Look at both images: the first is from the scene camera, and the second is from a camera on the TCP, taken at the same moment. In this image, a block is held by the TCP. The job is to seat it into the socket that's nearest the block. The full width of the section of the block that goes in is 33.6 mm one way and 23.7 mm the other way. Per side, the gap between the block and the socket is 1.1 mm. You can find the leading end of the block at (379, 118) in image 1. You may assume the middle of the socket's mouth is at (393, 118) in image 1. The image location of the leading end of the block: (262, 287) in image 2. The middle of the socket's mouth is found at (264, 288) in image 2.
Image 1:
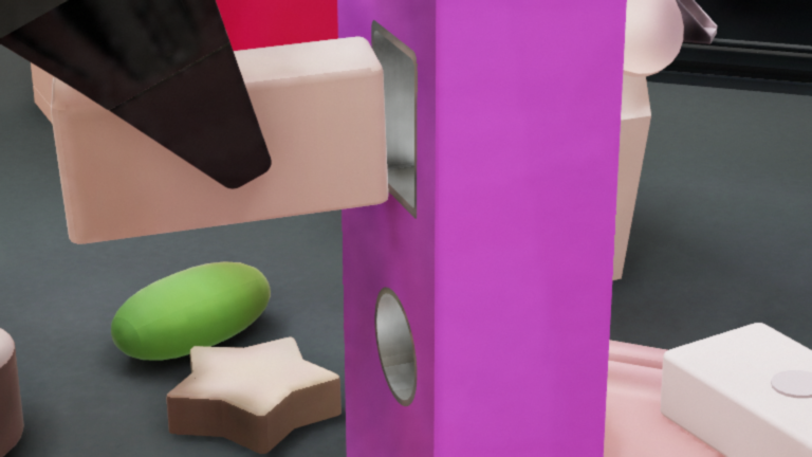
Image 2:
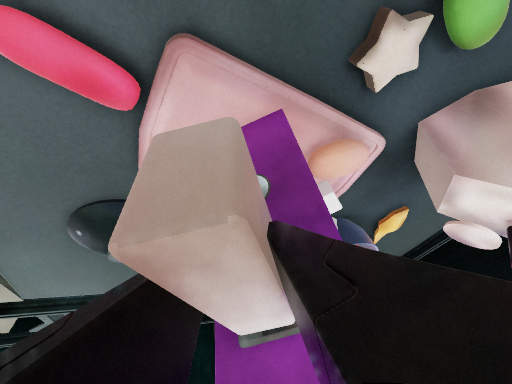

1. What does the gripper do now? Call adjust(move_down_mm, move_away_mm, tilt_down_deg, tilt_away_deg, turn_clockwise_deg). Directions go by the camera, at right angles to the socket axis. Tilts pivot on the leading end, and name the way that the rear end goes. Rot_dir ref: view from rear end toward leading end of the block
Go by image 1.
adjust(0.5, 0.0, 1, -9, -1)
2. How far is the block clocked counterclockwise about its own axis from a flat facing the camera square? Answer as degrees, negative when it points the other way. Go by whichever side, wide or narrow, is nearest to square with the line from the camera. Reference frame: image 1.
-23.3
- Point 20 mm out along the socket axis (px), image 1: (309, 130)
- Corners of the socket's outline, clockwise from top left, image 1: (373, 25), (414, 61), (414, 212), (375, 169)
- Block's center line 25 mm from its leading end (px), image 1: (270, 131)
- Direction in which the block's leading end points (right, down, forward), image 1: [0.98, -0.13, 0.17]
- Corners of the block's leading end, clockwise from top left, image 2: (235, 257), (280, 247), (297, 325), (240, 336)
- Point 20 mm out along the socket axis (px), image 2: (246, 274)
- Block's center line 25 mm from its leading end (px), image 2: (246, 262)
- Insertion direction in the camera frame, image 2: [0.38, 0.58, 0.72]
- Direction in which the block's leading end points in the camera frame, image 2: [0.24, 0.66, 0.71]
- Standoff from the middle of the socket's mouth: 3.3 mm
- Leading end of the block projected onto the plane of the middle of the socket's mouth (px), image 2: (264, 289)
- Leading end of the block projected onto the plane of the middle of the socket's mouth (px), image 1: (393, 116)
